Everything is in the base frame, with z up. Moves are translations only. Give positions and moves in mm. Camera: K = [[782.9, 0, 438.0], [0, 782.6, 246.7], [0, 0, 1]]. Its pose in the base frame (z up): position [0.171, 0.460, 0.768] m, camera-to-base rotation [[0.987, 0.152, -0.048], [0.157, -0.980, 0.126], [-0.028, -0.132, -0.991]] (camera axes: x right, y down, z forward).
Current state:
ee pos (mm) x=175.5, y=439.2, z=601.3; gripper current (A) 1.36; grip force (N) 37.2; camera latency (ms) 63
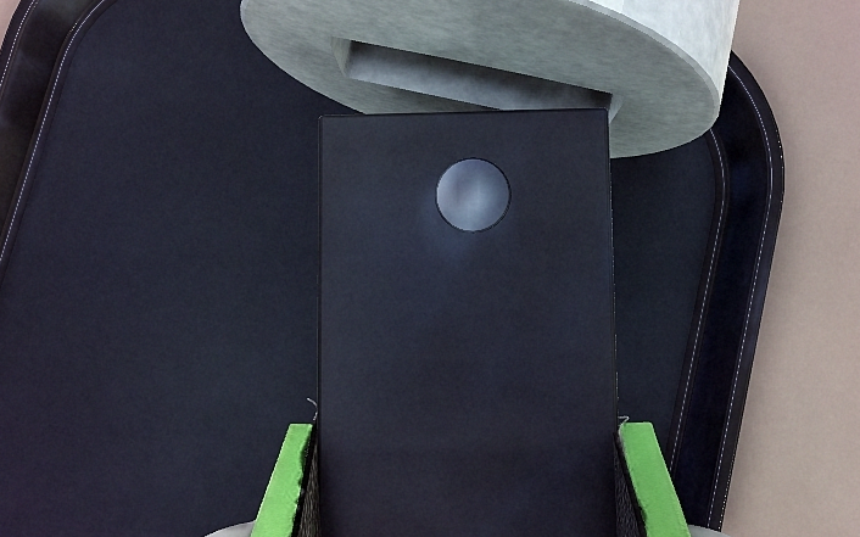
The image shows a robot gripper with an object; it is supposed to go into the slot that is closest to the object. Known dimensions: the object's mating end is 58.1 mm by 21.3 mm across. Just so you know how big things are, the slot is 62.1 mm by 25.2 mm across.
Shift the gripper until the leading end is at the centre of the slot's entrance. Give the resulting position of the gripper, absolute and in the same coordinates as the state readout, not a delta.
x=176.5, y=448.7, z=598.7
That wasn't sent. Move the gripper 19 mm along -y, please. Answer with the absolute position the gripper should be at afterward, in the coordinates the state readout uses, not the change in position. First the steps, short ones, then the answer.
Now at x=175.5, y=439.2, z=601.3
Move by x=0.0, y=-19.0, z=0.0
x: 175.5 + 0.0 = 175.5
y: 439.2 - 19.0 = 420.2
z: 601.3 + 0.0 = 601.3
=> x=175.5, y=420.2, z=601.3
